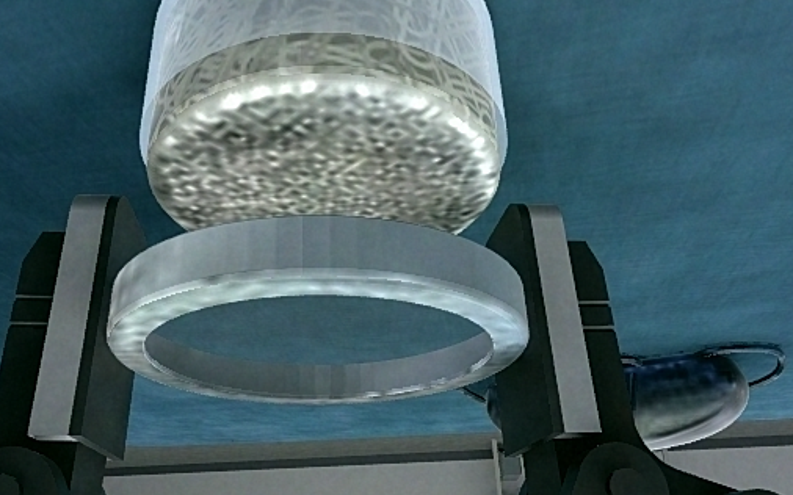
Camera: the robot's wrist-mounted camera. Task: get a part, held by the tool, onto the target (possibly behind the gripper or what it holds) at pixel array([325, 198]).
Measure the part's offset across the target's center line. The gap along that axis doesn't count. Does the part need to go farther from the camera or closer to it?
Closer to the camera, by 5 mm.
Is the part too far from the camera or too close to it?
Too far from the camera, by 5 mm.
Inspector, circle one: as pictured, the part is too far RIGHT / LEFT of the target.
Left
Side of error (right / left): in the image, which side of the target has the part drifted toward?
Left
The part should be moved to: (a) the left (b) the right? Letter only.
b
